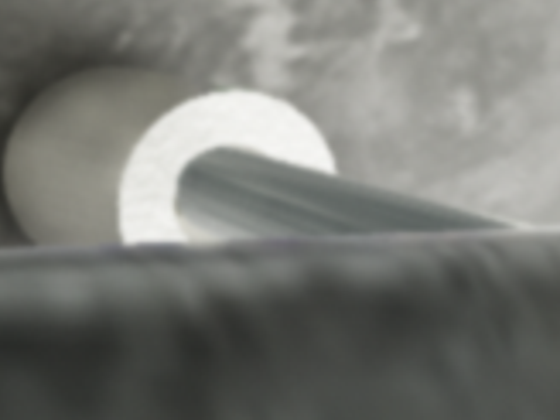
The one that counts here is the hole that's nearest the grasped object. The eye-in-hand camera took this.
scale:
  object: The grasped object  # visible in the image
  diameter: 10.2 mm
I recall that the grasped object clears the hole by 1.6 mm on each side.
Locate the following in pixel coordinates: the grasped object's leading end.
[223, 190]
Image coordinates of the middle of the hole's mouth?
[232, 201]
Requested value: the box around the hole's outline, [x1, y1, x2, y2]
[174, 144, 288, 257]
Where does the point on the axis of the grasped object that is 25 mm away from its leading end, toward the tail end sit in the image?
[273, 208]
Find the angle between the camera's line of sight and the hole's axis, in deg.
23
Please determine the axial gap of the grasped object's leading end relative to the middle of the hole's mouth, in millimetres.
5
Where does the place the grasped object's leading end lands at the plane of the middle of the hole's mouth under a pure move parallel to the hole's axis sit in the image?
[207, 186]
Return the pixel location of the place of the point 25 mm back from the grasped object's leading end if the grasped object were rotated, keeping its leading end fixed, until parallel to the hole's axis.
[317, 216]
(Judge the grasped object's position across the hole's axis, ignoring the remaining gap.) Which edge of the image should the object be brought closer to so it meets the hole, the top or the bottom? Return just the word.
bottom
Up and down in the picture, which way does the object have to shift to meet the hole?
Down
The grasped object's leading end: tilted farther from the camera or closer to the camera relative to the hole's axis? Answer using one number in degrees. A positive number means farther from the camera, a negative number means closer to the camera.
11
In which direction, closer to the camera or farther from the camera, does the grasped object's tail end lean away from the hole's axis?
Closer
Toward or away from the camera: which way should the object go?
Away from the camera
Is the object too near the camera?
Yes
